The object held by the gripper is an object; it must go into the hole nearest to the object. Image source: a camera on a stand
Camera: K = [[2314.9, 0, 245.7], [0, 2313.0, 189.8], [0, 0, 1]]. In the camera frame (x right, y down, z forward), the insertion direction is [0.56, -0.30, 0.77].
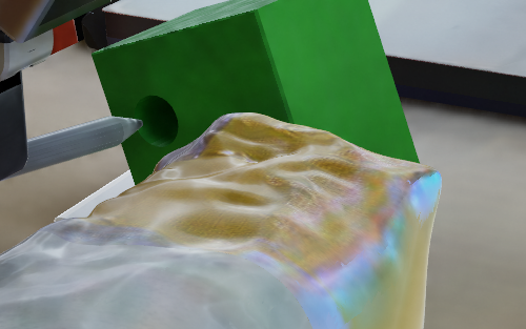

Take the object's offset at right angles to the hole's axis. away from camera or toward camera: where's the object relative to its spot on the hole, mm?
toward camera, 1 mm
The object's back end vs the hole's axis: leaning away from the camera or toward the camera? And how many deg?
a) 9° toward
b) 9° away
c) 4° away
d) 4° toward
d
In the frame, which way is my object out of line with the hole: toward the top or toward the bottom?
top
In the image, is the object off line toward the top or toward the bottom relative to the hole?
Toward the top
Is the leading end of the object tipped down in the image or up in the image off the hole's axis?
down
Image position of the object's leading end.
(139, 123)
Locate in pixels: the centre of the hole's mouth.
(156, 121)
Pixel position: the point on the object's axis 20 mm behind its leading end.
(91, 137)
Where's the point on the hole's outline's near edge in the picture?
(175, 112)
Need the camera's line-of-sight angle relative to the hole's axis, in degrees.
41
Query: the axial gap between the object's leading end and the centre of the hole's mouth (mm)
7
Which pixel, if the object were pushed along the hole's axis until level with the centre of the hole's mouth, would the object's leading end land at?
(157, 115)
